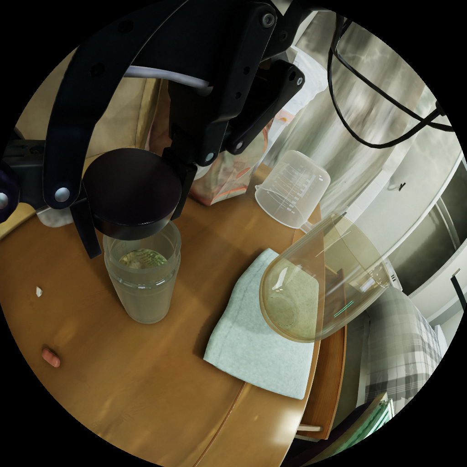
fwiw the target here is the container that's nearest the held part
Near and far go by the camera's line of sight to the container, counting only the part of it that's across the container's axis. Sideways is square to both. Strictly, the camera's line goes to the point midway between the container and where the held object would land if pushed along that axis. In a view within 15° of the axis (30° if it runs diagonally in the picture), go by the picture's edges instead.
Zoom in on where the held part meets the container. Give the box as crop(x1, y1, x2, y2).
crop(0, 130, 200, 330)
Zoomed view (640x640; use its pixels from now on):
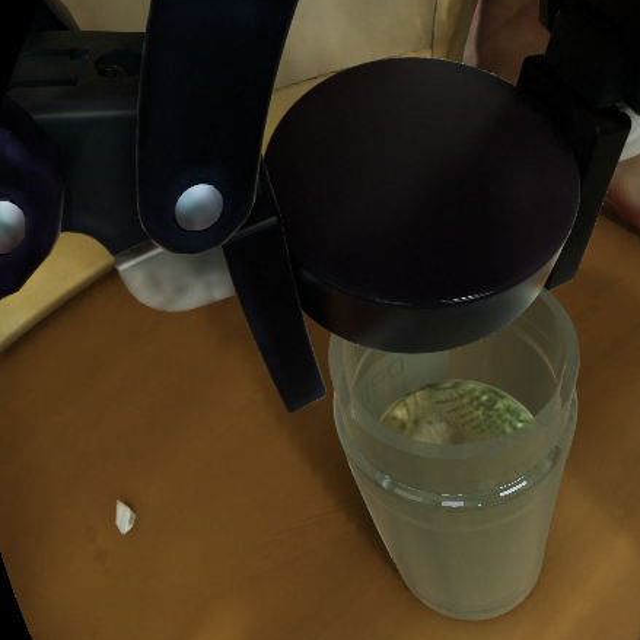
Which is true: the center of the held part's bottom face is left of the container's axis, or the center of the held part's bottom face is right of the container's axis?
left
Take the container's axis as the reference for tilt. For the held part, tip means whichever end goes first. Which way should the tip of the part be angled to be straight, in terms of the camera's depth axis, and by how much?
Toward the camera, 15°
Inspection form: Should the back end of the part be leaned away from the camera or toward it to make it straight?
The back end should be leaned 15° away from the camera.
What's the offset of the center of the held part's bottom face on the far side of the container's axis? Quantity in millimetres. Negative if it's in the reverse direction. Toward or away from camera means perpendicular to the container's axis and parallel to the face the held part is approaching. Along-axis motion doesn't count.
12.9
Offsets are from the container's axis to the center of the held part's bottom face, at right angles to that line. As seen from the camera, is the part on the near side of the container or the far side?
far
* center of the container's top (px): (454, 341)
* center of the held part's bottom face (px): (415, 214)
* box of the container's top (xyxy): [327, 255, 580, 460]
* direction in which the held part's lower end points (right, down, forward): [-0.55, 0.46, 0.70]
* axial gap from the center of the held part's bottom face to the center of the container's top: 13.1 mm
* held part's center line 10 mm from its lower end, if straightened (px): (418, 153)
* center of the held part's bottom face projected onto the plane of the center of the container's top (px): (416, 281)
